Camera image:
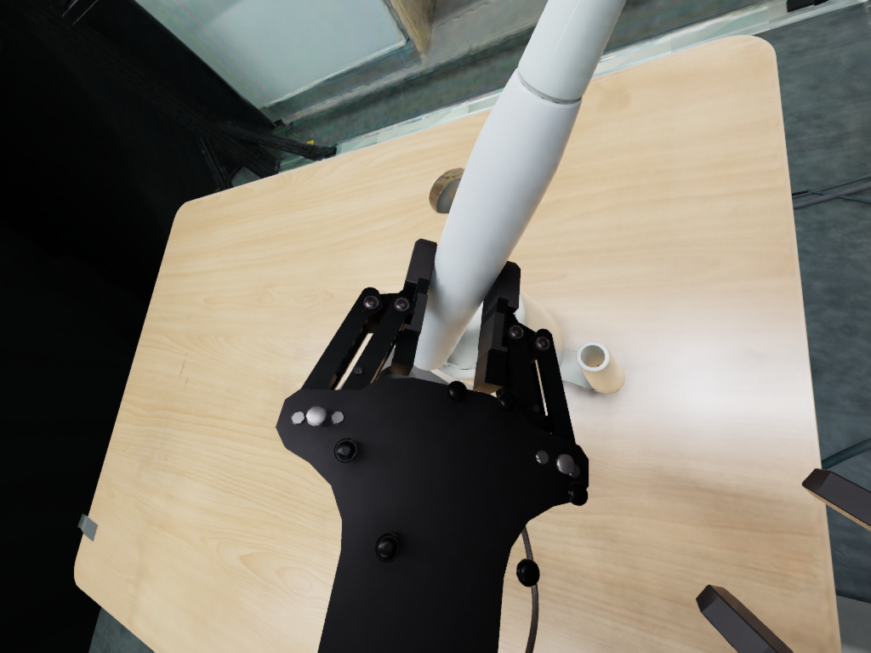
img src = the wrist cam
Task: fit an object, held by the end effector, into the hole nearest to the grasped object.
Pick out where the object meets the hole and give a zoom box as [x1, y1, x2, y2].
[310, 250, 520, 460]
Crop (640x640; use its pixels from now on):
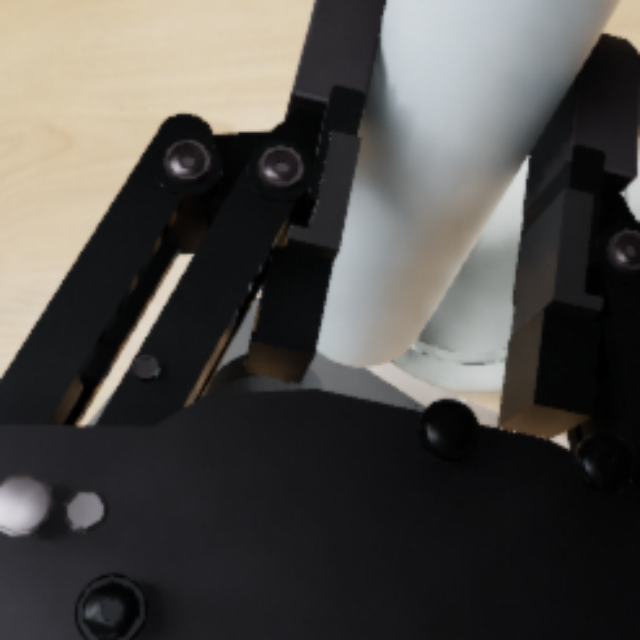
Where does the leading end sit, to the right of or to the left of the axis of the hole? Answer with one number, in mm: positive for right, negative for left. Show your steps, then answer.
Leading end at [357, 307], hole at [267, 411]
Gap along the axis ≈ 65.6 mm
Pushed straight in, it lands at [308, 417]
Its miss has a component of 40.1 px right
Scale that way ≈ 4.25 px/mm
Offset = 40.1 / 4.25 = 9.4 mm
Answer: 9.4
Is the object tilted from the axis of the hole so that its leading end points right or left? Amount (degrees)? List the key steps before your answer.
Leading end at [357, 307]
50 mm back along its center line: [420, 170]
If it were straight, that would be at [420, 171]
The difference has a component of 0.2 px left
At about 6.98 px/mm, that's 0.2 / 6.98 = 0.0 mm
Its back end leans asin(0.0 / 50) = 0° that way
Answer: 0°
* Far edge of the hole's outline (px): [290, 355]
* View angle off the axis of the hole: 19°
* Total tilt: 0°
